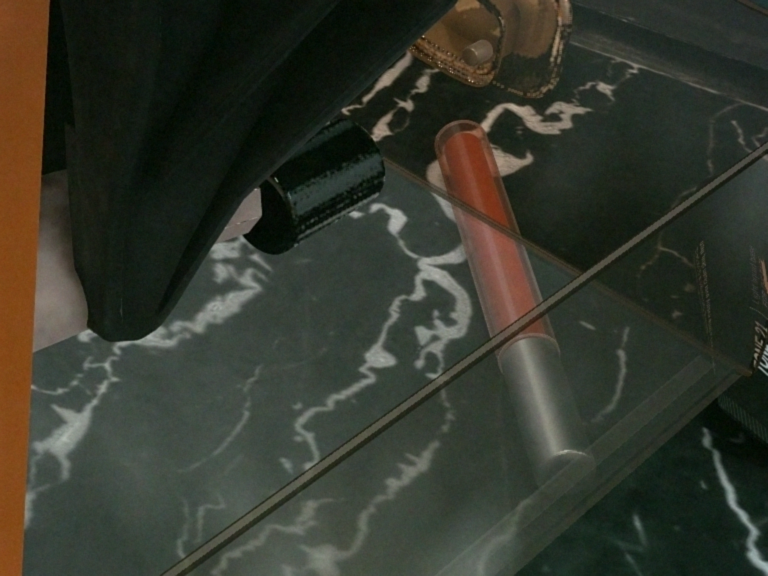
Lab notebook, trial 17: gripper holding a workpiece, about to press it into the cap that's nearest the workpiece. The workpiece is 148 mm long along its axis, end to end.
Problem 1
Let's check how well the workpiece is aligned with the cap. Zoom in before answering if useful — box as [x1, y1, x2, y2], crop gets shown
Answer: [170, 100, 360, 290]
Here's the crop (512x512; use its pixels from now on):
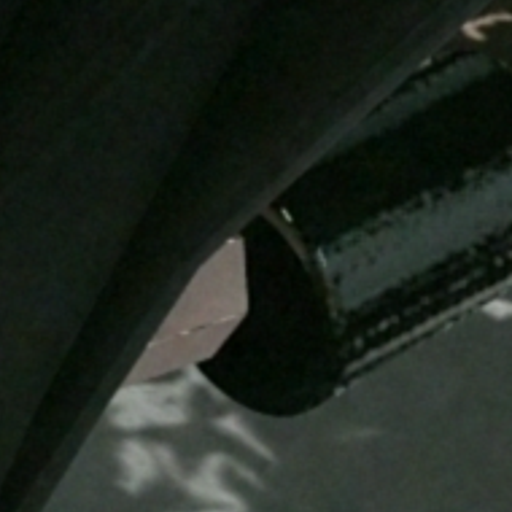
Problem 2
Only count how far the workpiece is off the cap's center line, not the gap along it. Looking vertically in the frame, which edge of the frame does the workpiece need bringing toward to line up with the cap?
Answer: The bottom edge
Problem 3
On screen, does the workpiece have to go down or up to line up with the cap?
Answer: Down
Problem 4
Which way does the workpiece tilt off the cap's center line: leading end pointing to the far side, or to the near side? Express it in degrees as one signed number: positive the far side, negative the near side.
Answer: 7
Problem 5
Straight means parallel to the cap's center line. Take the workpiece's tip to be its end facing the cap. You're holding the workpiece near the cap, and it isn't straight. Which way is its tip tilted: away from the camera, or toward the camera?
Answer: away
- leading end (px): (175, 262)
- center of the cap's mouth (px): (242, 297)
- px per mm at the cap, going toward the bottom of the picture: 15.3
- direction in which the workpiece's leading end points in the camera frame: [0.62, -0.25, 0.74]
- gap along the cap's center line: 4 mm
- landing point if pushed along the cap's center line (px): (215, 241)
